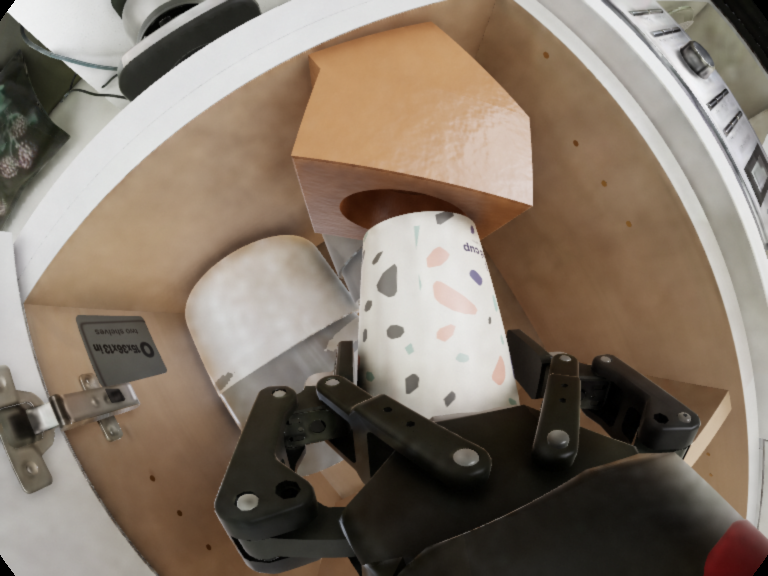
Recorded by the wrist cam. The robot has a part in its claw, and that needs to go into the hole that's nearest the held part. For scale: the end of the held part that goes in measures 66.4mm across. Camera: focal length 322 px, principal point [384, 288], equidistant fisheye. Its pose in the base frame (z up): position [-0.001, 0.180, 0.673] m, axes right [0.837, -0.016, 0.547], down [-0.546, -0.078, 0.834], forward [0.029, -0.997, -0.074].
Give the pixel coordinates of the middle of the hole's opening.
[403, 218]
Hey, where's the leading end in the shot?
[419, 236]
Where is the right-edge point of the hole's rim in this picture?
[468, 227]
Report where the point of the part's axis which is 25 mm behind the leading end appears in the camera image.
[424, 281]
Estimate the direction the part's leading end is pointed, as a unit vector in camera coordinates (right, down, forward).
[-0.08, -0.97, 0.23]
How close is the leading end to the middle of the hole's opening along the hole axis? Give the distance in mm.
8.9 mm
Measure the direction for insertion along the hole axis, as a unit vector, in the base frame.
[0.66, -0.06, -0.75]
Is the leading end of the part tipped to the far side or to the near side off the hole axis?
far side
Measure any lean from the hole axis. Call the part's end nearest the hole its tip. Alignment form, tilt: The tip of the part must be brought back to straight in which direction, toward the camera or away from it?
The tip must be brought back 5° toward the camera.
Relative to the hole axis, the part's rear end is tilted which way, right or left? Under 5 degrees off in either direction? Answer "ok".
right
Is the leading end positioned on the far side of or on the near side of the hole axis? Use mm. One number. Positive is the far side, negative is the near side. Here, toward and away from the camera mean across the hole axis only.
-0.4
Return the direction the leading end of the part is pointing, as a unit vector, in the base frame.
[0.47, -0.15, -0.87]
